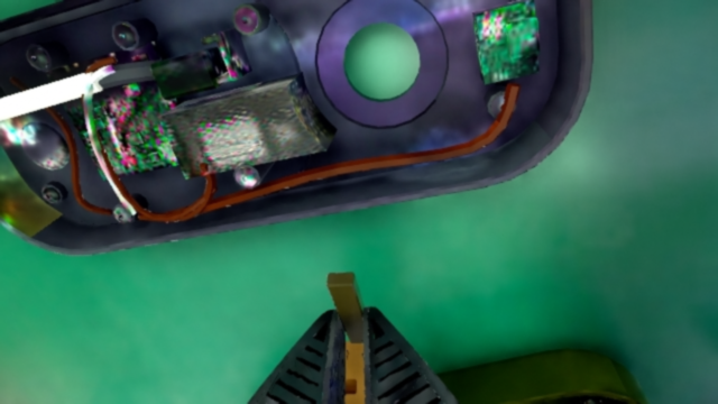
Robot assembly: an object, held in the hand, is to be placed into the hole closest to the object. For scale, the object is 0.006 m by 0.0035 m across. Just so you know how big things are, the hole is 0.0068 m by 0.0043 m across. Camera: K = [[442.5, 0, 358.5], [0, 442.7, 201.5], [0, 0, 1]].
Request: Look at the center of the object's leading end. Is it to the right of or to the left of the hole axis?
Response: Right
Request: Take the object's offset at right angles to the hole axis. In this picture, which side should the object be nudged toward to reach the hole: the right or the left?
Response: It should be nudged toward the left.
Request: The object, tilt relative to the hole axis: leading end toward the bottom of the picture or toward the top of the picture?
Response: Down
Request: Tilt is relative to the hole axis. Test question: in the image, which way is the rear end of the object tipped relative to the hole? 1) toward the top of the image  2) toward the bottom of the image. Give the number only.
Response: 1
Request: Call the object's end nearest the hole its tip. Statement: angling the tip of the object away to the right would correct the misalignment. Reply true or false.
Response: false
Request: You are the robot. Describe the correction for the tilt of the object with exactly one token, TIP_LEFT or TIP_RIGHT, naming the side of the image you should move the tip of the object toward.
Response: TIP_LEFT
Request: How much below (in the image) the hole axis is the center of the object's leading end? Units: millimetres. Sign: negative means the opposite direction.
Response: -7
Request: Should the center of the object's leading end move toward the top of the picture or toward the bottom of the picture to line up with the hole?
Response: Down
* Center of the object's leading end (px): x=361, y=337
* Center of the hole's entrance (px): x=345, y=386
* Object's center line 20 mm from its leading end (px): x=348, y=300
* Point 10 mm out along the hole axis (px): x=340, y=379
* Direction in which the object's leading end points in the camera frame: [0.16, 0.65, 0.74]
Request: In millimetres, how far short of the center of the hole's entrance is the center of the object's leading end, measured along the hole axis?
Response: Unclear when looking along the axis: about 13 to 28 mm. A look from the side would help.
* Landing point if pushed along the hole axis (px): x=370, y=360
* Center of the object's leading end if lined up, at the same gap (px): x=332, y=367
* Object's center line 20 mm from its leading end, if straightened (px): x=351, y=311
